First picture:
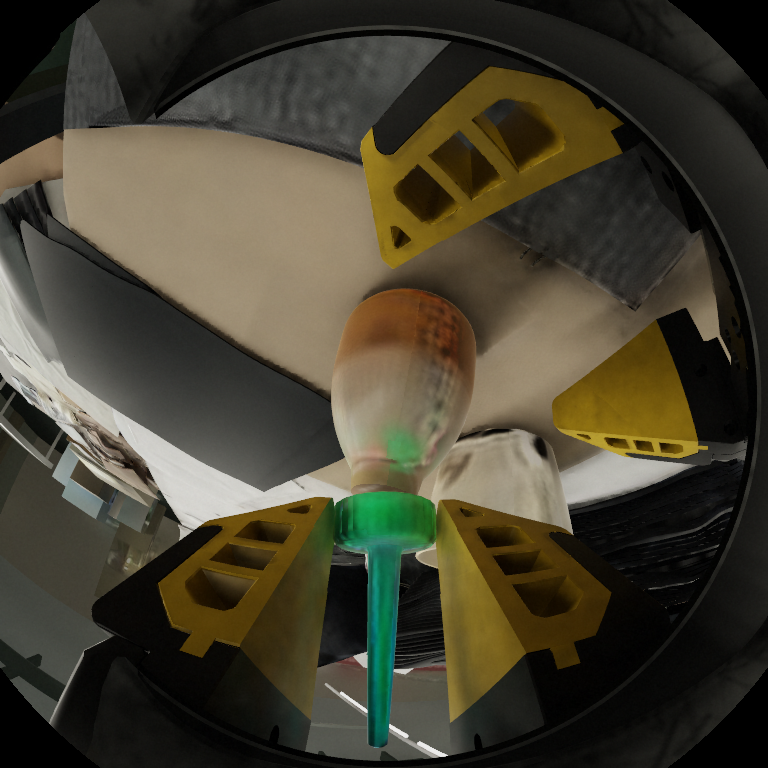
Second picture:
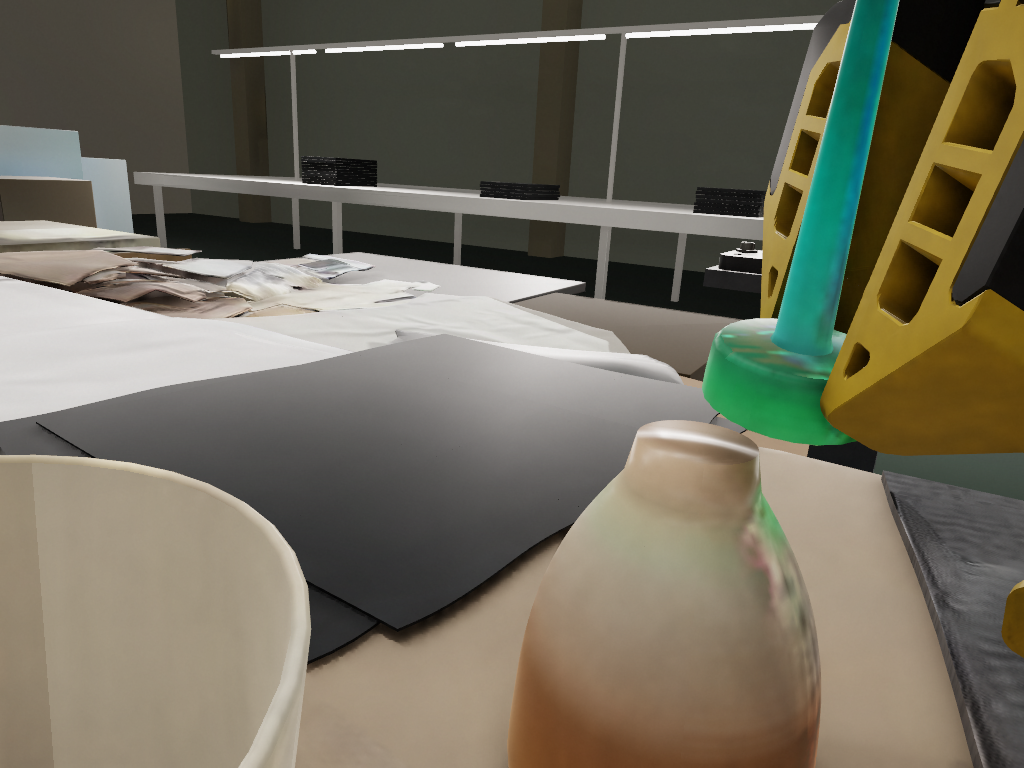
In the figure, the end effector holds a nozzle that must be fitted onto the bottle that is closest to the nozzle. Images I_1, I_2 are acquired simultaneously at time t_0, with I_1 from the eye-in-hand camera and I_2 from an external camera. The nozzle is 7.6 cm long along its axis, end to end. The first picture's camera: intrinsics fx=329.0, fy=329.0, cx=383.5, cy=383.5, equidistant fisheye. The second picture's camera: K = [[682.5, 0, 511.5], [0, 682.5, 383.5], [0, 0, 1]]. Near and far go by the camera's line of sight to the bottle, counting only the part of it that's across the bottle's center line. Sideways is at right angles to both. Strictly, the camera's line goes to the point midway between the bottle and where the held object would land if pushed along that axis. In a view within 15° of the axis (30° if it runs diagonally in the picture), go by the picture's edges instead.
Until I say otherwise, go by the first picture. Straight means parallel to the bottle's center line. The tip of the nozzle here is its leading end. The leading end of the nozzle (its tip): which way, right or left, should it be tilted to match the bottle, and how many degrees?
Right, 9.6°
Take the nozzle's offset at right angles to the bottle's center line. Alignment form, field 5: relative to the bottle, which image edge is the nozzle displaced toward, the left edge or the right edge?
Right edge
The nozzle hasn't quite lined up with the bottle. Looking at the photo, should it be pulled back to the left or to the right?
It should be pulled back to the left.
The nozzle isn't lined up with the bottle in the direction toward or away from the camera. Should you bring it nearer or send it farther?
Farther
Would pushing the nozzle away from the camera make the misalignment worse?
No
